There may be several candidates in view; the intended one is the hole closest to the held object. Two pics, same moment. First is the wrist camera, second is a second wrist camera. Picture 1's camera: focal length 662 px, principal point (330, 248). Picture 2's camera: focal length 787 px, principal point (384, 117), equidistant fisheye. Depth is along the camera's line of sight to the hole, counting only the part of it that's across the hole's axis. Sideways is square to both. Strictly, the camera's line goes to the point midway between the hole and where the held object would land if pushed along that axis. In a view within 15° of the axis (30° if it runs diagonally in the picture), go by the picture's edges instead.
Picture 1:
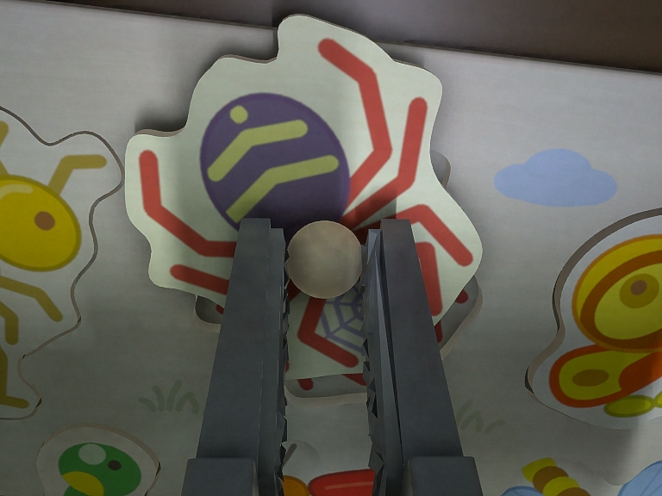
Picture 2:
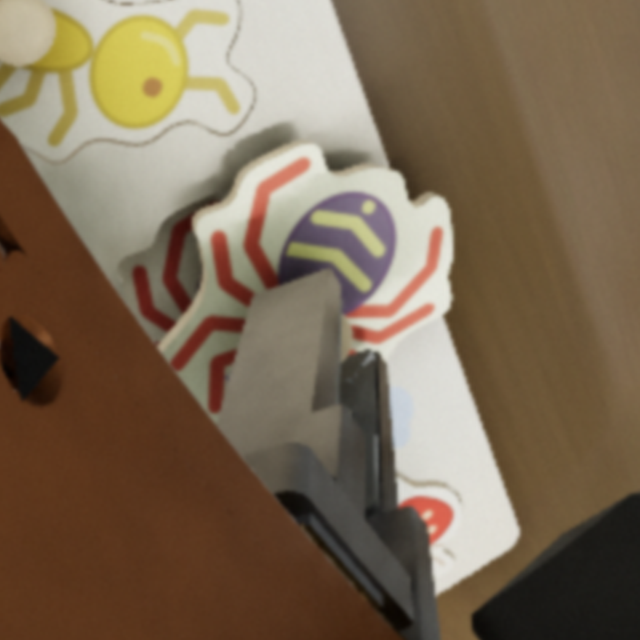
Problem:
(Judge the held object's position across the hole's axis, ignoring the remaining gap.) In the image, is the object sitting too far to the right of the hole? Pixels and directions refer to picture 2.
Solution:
Yes
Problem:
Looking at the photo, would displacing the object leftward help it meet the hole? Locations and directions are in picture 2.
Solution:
Yes
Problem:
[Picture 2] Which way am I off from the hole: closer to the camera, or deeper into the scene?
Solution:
Closer to the camera.
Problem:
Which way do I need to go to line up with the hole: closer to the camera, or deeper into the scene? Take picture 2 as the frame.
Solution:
Deeper into the scene.
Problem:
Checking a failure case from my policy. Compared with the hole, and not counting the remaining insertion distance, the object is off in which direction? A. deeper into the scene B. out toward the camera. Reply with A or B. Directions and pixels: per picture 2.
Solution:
B
